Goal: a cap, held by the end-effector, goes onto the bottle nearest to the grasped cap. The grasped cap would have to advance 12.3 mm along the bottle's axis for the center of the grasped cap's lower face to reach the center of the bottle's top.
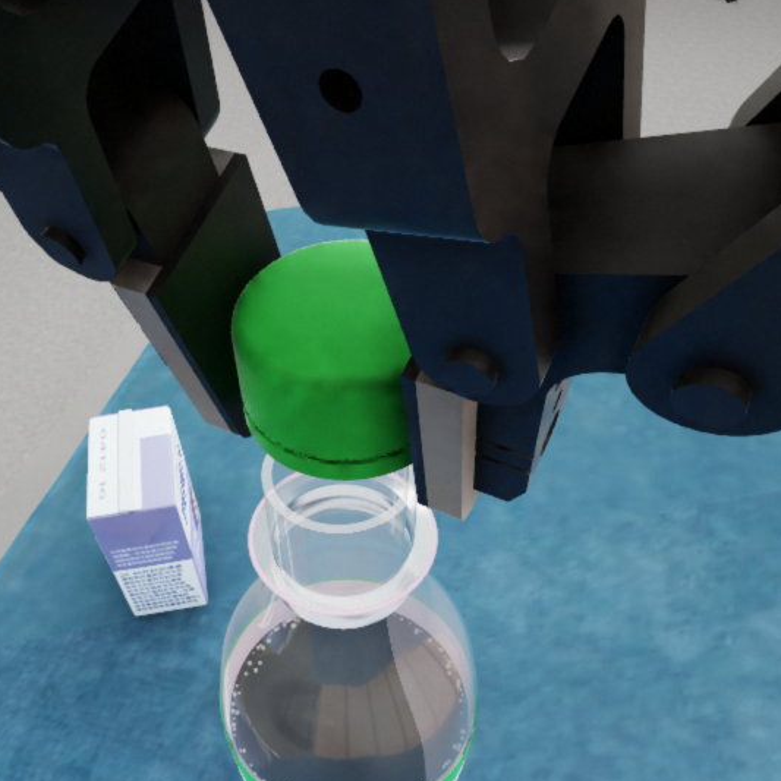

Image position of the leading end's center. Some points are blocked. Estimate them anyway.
(348, 398)
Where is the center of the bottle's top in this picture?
(340, 469)
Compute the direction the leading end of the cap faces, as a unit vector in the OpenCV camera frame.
[0.09, 0.56, 0.82]
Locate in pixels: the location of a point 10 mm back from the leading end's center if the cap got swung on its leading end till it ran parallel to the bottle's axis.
(347, 343)
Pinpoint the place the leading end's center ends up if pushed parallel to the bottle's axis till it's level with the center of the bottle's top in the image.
(349, 455)
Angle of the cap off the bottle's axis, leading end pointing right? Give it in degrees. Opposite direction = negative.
1
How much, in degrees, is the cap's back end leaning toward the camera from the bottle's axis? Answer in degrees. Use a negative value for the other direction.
2
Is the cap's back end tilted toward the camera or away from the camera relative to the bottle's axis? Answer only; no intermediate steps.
Toward
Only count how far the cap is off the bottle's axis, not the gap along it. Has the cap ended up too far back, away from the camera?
Yes
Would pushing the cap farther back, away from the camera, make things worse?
Yes
